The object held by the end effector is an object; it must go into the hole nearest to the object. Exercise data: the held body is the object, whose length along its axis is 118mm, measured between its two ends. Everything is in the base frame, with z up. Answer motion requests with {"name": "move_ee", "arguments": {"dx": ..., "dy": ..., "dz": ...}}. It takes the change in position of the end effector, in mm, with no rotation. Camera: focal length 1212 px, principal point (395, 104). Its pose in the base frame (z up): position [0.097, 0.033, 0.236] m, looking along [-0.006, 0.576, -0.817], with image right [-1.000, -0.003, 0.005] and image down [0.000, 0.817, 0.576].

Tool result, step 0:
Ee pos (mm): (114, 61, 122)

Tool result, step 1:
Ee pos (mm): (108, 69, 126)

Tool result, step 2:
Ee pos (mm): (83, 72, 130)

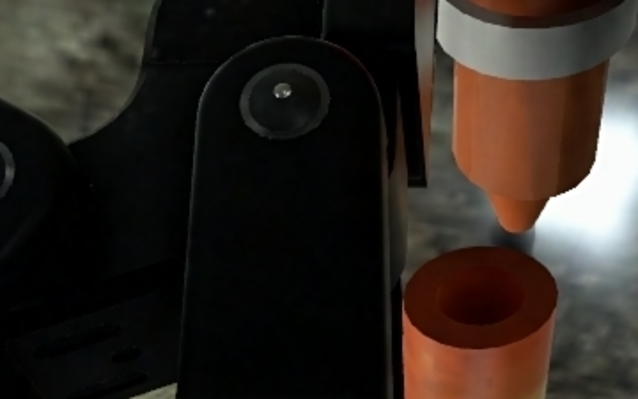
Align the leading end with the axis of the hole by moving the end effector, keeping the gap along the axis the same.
{"name": "move_ee", "arguments": {"dx": 3, "dy": 0, "dz": -3}}
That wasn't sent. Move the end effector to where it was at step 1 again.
{"name": "move_ee", "arguments": {"dx": 25, "dy": -3, "dz": -4}}
